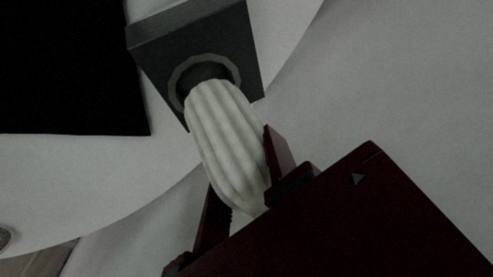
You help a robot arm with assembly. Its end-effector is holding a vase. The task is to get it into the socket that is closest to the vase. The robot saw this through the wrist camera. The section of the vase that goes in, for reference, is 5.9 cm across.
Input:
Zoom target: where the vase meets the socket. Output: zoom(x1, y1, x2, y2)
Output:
zoom(90, 60, 290, 260)
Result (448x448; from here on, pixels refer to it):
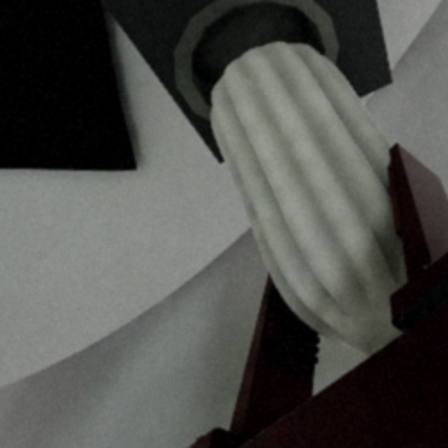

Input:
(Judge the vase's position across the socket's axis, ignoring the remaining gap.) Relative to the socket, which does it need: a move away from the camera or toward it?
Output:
toward

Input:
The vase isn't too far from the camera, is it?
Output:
Yes, it is.

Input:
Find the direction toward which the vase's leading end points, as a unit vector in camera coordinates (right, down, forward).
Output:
[-0.45, -0.76, 0.46]

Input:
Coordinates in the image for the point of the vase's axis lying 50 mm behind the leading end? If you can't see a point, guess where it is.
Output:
(314, 170)

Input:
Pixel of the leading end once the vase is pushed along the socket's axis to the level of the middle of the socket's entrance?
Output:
(262, 74)

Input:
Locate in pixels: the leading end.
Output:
(267, 83)

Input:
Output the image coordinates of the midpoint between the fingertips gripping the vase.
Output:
(352, 221)

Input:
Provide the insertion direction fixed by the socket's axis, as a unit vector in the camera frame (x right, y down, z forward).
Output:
[-0.39, -0.70, 0.60]

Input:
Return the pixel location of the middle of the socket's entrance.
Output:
(261, 65)

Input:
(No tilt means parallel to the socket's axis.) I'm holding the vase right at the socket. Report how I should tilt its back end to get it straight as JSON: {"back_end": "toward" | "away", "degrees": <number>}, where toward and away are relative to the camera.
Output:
{"back_end": "toward", "degrees": 9.4}

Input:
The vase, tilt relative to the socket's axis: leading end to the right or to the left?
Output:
Left

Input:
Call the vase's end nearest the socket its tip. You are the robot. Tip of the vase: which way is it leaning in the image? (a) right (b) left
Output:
b

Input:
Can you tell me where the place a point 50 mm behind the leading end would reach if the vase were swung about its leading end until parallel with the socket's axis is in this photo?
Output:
(304, 161)
